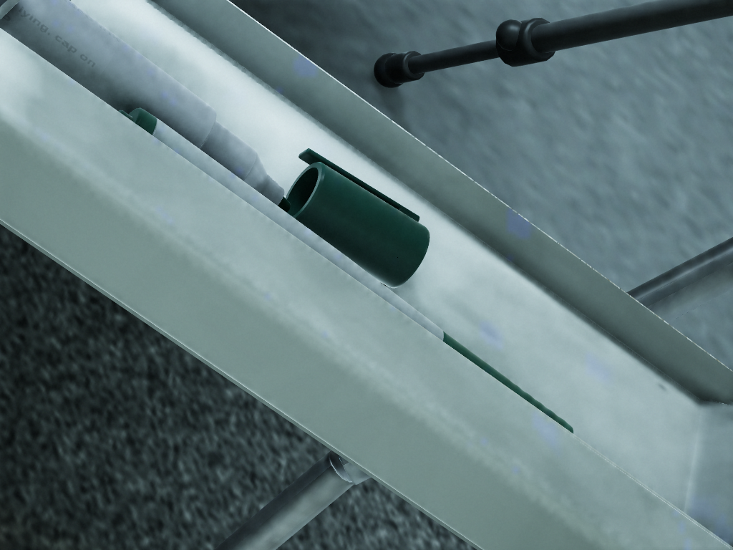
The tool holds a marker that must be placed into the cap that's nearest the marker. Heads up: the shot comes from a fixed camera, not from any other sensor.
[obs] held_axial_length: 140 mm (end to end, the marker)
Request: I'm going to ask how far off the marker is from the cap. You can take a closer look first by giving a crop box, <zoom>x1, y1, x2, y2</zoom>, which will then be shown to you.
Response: <zoom>210, 90, 410, 290</zoom>
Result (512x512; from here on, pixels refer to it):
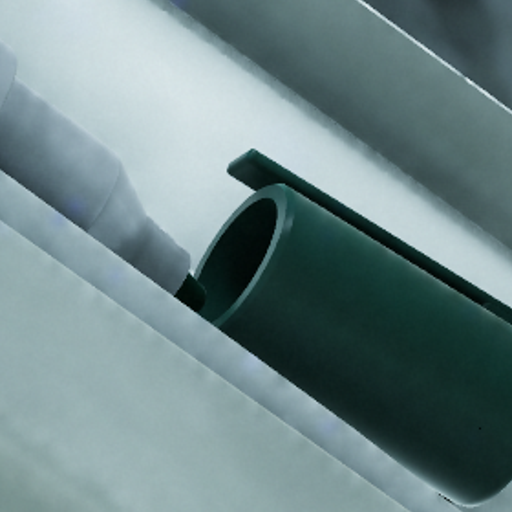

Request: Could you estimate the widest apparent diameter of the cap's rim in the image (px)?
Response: 146 px

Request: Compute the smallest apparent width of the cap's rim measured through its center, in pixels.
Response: 49 px

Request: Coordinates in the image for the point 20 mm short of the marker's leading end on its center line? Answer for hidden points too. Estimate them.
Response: (40, 186)

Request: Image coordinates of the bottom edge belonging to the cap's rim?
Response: (195, 325)

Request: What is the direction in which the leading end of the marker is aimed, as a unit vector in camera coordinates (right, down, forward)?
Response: [0.74, 0.55, 0.38]

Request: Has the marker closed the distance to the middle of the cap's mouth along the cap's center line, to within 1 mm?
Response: Yes

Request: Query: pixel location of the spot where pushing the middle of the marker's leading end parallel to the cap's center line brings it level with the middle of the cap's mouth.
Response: (207, 310)

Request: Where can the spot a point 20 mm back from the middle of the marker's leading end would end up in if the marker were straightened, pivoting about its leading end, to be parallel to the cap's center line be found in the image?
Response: (28, 202)

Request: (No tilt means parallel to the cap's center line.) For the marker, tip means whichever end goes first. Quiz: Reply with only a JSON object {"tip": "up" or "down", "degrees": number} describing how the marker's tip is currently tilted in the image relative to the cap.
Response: {"tip": "down", "degrees": 5}

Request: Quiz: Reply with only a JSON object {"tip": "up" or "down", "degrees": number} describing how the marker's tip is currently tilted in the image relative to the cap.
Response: {"tip": "down", "degrees": 5}

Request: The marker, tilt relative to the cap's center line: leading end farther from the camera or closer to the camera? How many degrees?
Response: 0 degrees
